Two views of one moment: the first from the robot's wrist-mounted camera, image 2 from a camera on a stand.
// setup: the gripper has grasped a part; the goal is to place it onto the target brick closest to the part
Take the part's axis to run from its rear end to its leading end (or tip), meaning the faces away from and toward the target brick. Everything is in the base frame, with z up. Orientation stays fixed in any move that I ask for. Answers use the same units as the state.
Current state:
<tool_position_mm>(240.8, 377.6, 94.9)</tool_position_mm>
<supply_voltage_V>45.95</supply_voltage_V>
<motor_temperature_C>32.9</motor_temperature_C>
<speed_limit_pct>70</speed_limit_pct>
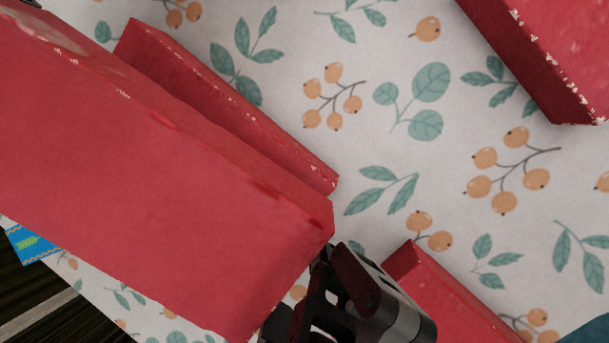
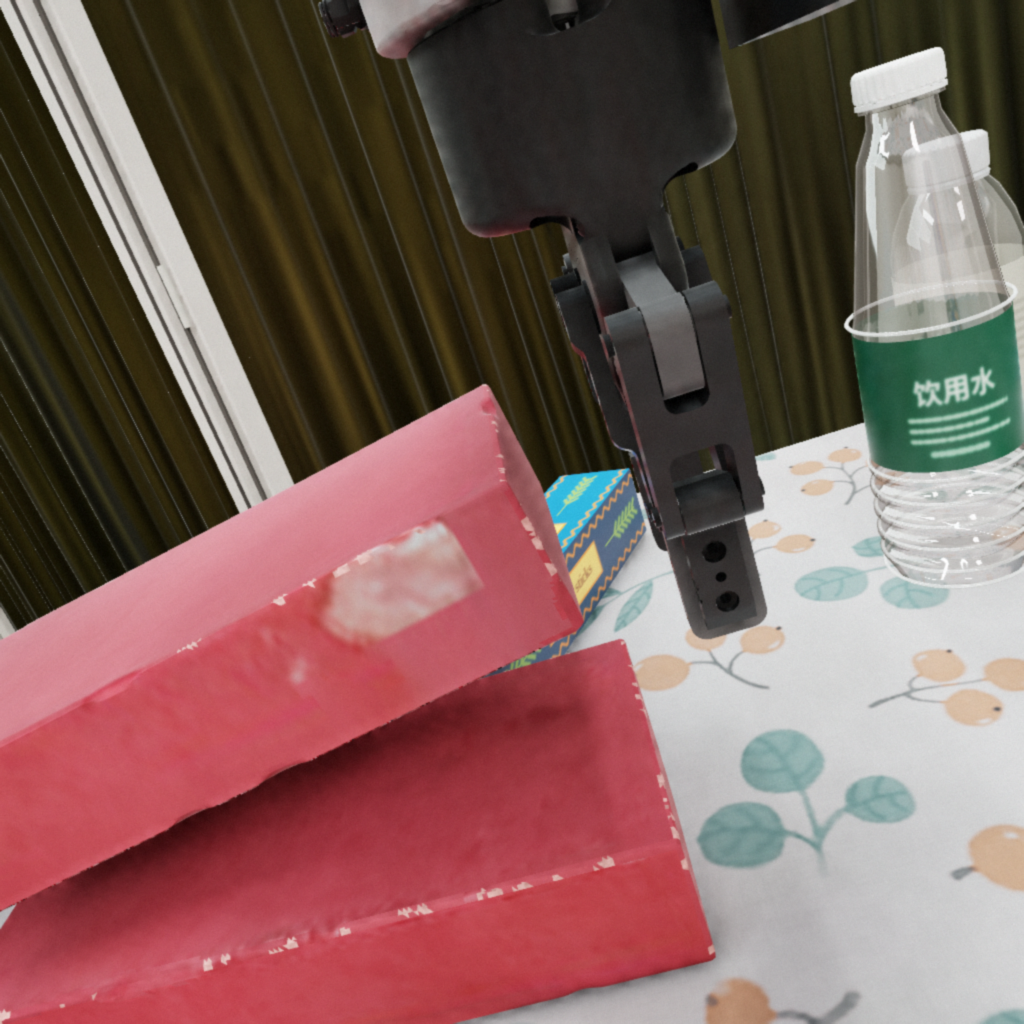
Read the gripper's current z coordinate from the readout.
94.9
